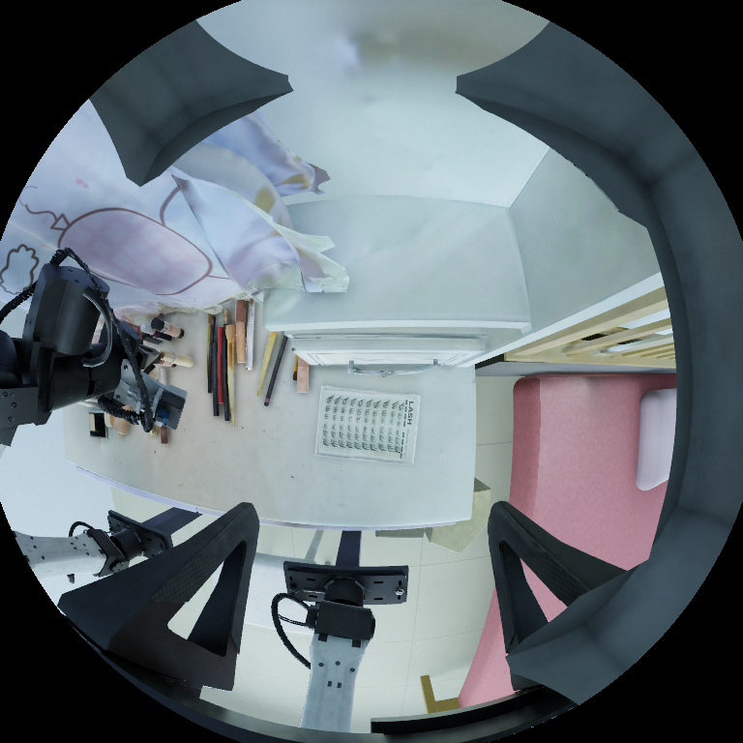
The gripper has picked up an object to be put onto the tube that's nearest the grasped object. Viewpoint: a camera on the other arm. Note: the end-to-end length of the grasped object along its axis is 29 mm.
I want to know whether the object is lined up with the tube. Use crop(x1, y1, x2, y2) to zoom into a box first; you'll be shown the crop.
crop(120, 300, 220, 400)
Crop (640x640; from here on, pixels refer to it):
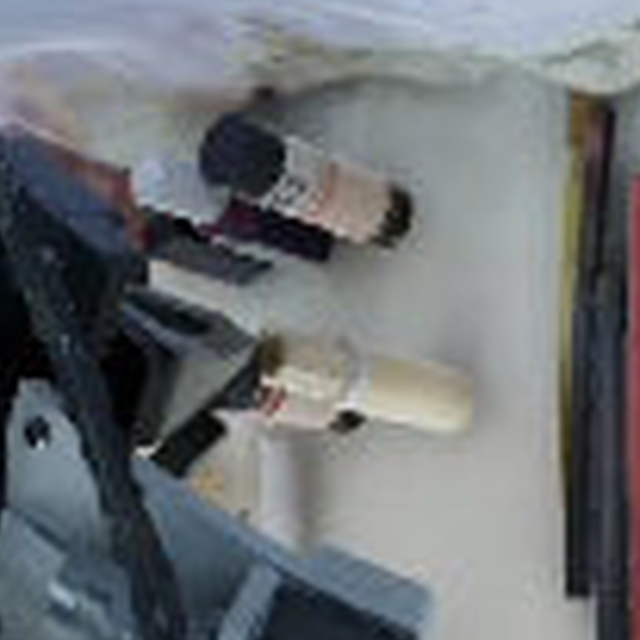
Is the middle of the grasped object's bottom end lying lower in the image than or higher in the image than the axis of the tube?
Lower
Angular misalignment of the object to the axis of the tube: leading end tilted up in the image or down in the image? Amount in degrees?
Unclear from this view: somewhere between 13 degrees up and 16 degrees down. I'd look again from closer, or from another side.
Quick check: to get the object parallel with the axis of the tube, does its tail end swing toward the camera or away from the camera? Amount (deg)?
Can't tell exactly from this view: somewhere between 17 degrees toward and 12 degrees away. A closer look or another angle would help.
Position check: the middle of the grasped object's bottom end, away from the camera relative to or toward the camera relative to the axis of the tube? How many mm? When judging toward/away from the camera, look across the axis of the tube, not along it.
Unclear from this view: probably between 2.0 mm toward and 7.0 mm away. I'd look again from closer, or from another side.
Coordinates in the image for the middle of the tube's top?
x=267, y=353
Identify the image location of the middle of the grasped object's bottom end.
x=244, y=374
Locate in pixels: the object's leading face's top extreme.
x=250, y=334
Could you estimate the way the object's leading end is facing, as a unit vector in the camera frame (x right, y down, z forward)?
[0.19, 0.07, 0.98]
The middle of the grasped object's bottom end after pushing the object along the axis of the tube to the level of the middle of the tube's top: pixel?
x=256, y=377
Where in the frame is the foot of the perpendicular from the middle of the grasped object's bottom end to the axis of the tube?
x=255, y=350
